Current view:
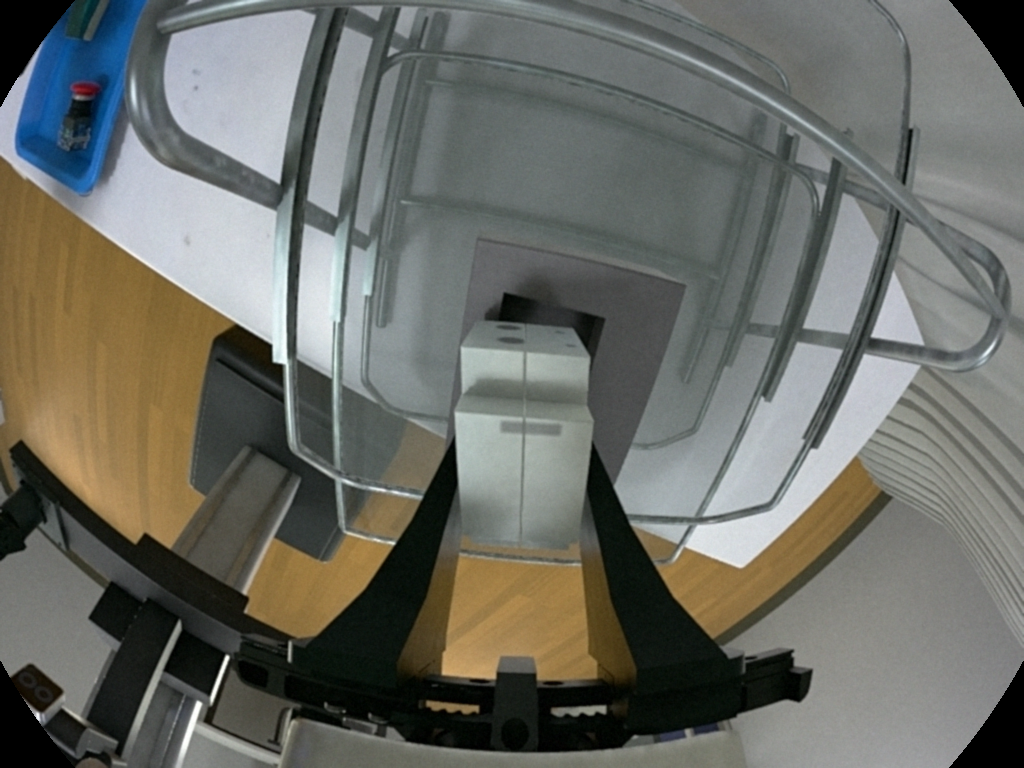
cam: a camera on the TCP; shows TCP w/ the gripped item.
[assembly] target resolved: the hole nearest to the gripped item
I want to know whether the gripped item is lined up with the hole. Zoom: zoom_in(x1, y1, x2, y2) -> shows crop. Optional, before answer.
zoom_in(310, 230, 710, 630)
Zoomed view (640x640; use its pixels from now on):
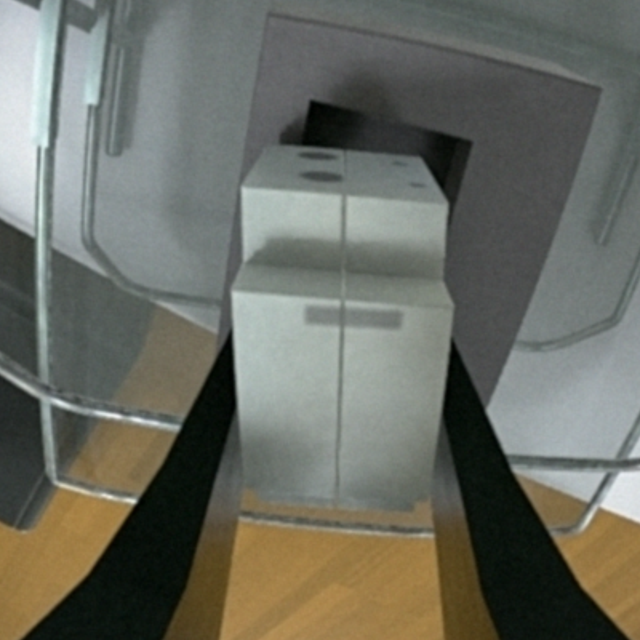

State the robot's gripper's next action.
Swing the gripped item's back end 4 degrees to the right and 4 degrees away from the viewer, pivoting on its leading end. Roll it 10 degrees clockwise, as seen from its back end. Move the gripped item 5 mm to the right and 2 mm toward the viewer. Then push it straight in.

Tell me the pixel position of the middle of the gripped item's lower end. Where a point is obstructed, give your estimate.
[341, 291]

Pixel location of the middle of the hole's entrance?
[358, 267]

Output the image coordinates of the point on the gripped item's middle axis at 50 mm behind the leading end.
[338, 432]

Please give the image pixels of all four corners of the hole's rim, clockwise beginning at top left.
[309, 99], [476, 131], [396, 397], [257, 380]

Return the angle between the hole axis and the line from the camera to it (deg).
29 degrees

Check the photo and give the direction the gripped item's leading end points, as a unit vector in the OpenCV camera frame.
[0.03, -0.40, 0.92]

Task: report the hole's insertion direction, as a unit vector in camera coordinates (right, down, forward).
[-0.05, -0.44, 0.90]

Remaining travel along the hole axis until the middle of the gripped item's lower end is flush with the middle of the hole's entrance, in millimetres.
7 mm

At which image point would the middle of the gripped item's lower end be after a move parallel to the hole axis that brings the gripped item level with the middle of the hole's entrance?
[339, 277]

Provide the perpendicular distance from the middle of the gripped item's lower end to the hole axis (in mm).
5 mm
